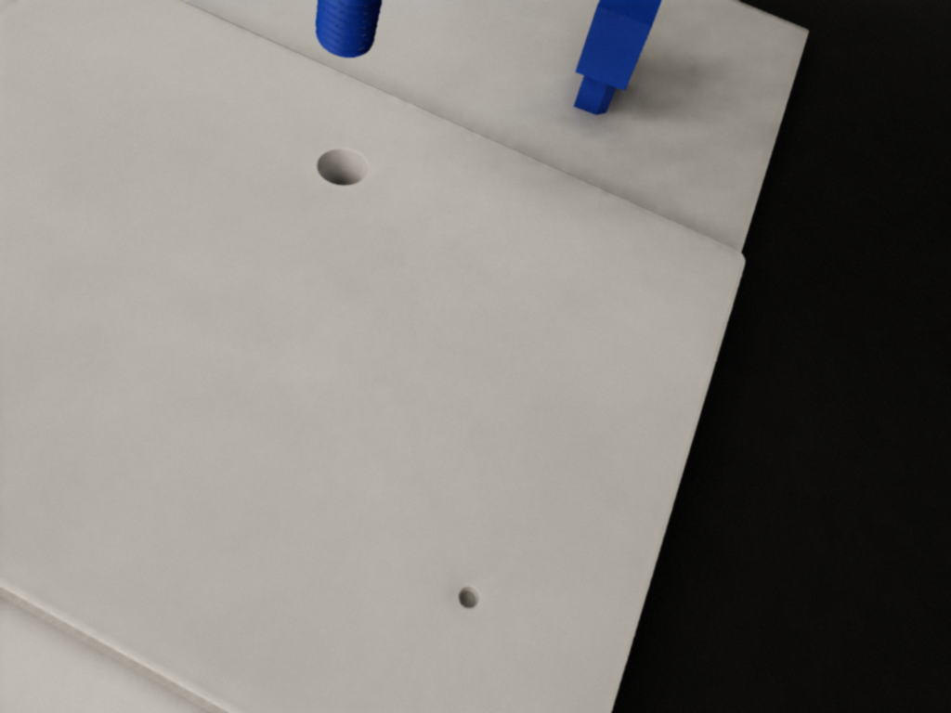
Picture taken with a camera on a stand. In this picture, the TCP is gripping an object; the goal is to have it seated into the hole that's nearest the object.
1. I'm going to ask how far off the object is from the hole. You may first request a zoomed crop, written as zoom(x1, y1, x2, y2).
zoom(180, 0, 540, 360)
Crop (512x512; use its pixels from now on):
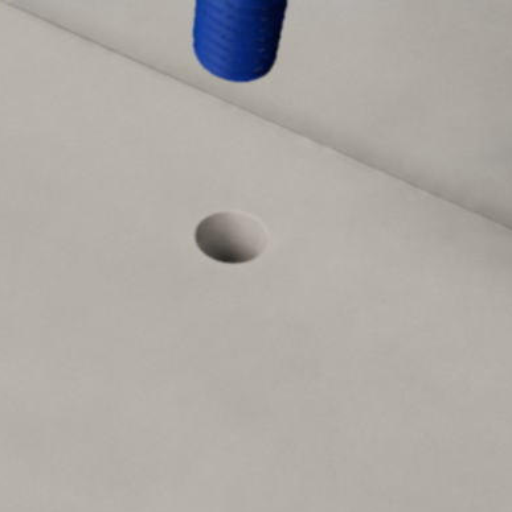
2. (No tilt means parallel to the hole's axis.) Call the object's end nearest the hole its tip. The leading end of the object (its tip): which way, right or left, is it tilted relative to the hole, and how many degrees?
Left, 7°
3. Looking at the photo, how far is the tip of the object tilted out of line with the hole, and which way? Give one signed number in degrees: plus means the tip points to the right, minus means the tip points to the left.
-7°
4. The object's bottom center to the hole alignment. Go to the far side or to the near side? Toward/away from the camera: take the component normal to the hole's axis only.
Far side
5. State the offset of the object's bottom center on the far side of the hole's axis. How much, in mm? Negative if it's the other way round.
-5.9
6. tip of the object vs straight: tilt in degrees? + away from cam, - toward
+12°
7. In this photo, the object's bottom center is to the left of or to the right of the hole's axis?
Right
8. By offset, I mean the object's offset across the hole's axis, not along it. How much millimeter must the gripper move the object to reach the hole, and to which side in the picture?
0.6 mm to the left
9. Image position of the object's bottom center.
[234, 48]
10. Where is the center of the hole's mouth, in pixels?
[231, 236]
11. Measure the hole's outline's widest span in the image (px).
71
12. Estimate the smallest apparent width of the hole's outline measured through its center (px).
50
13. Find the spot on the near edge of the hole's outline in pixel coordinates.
[232, 262]
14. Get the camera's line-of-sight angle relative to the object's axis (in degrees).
44
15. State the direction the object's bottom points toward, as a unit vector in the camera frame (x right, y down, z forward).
[-0.29, 0.30, 0.91]
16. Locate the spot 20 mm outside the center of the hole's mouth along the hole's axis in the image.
[229, 102]
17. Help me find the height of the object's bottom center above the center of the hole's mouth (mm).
30.7
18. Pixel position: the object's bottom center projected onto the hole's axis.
[227, 11]
